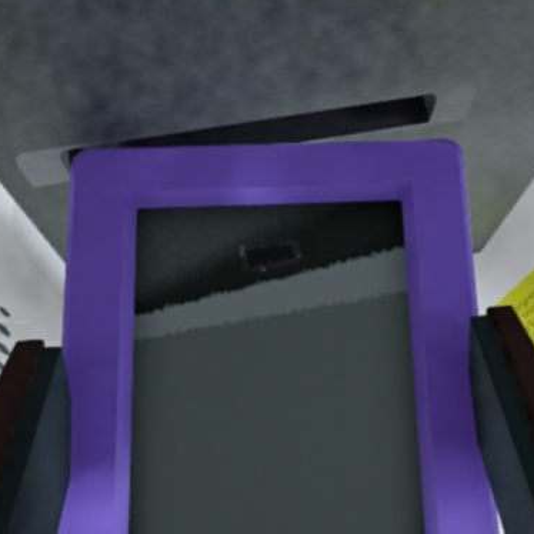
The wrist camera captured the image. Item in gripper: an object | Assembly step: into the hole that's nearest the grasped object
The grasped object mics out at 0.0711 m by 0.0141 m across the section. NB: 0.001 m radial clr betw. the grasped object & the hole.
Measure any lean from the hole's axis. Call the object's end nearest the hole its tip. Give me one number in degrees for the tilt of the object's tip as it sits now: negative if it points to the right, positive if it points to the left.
-8.0°

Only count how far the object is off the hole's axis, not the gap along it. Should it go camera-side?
No.

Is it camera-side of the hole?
Yes.

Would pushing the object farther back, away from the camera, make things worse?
No

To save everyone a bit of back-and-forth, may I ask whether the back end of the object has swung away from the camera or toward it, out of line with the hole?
Toward

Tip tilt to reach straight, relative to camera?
5.2° toward the camera.

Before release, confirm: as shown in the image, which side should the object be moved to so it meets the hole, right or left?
Left
